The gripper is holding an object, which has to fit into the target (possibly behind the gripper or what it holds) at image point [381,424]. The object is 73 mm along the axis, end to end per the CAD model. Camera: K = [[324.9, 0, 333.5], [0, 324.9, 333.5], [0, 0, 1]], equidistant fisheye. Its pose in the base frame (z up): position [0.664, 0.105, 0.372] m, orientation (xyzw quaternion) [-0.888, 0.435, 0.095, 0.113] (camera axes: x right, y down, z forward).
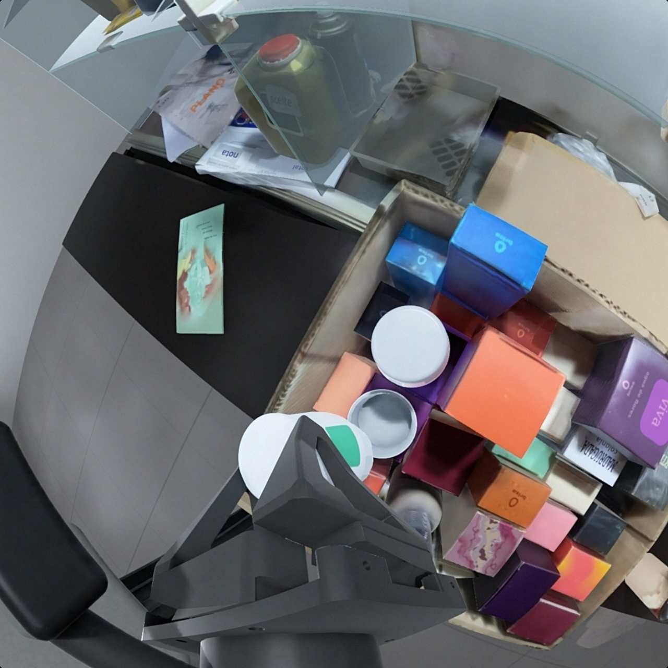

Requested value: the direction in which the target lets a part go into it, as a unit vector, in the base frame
[0.00, 0.00, -1.00]

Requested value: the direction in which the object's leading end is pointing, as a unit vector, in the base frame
[0.02, -0.32, -0.95]

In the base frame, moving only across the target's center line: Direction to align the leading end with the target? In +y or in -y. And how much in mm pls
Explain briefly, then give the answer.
Move right ≈ 21.5 mm, along [0.63, -0.78, 0.00]
Move down in the image ≈ -16.5 mm, along [-0.78, -0.63, 0.00]
y: 21.5 × -0.78 + -16.5 × -0.63 = -6.4 mm
Answer: -y, 6.4 mm

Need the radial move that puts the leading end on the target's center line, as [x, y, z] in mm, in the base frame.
[26.3, -6.4, 0.0]

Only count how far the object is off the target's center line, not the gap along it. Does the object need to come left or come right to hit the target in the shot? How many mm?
Right, 21.5 mm

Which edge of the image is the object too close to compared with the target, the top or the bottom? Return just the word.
bottom

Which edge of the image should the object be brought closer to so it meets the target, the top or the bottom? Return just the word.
top

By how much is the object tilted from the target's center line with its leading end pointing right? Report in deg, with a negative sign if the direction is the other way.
+15

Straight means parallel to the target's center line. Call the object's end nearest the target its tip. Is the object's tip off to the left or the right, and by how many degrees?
The right, 15°

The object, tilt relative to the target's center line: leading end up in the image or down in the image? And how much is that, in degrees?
down, 11 deg

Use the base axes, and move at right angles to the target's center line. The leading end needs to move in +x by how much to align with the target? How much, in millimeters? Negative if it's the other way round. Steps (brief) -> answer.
Move right ≈ 21.5 mm, along [0.63, -0.78, 0.00]
Move down in the image ≈ -16.5 mm, along [-0.78, -0.63, 0.00]
x: 21.5 × 0.63 + -16.5 × -0.78 = 26.4 mm
Answer: +26.4
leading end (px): (341, 455)
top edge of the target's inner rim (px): (381, 392)
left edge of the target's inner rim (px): (350, 423)
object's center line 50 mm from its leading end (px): (296, 458)
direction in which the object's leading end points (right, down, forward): [0.50, 0.29, 0.82]
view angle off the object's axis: 29 deg
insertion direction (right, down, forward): [0.27, 0.12, 0.96]
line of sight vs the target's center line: 11 deg

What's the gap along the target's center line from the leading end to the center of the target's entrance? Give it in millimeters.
Unclear when looking along the axis: roughly 22 to 48 mm. A look from the side would help.
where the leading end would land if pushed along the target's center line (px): (353, 444)
